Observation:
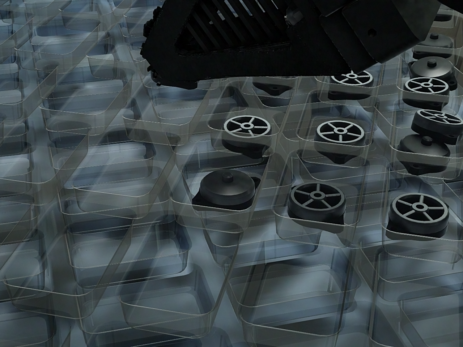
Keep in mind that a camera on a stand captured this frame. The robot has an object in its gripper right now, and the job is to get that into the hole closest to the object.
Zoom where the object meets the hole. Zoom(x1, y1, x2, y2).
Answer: zoom(70, 0, 290, 220)
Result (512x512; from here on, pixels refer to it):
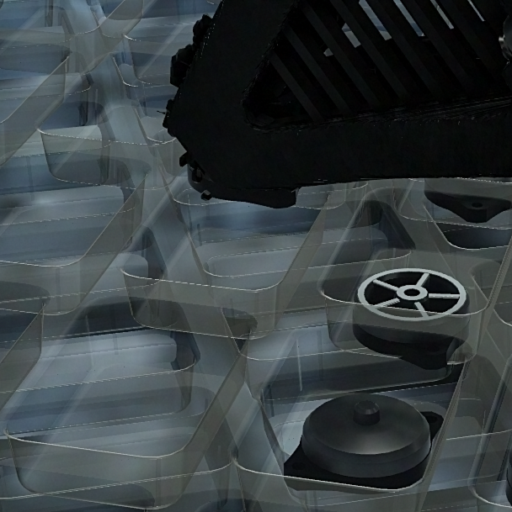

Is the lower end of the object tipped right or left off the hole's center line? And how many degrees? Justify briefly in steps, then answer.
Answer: Lower end at (247, 176)
10 mm back along its center line: (246, 117)
If it were straight, that would be at (246, 117)
The difference has a component of 0.4 px left
At about 6.4 px/mm, that's 0.4 / 6.4 = 0.1 mm
Its top leans asin(0.1 / 10) = 1° that way, so its lower end points right
=> Right, 1°

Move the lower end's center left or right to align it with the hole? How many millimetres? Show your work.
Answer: Lower end at (247, 176), hole at (229, 225)
Gap along the axis ≈ 13.3 mm
Pushed straight in, it lands at (249, 250)
Its miss has a component of 19.5 px right
Scale that way ≈ 6.08 px/mm
Offset = 19.5 / 6.08 = 3.2 mm
=> Left, 3.2 mm

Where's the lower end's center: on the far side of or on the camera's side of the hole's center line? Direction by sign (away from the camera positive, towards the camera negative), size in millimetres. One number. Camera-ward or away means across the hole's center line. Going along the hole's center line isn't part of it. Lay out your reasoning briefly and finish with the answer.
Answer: Lower end at (247, 176), hole at (229, 225)
Gap along the axis ≈ 13.3 mm
Pushed straight in, it lands at (249, 250)
Its miss has a component of 26.0 px towards the camera
Scale that way ≈ 2.69 px/mm
Offset = 26.0 / 2.69 = 9.7 mm
=> -9.7

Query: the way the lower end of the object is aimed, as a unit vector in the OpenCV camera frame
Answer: [-0.01, 0.86, 0.51]

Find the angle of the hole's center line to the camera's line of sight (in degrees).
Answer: 64°
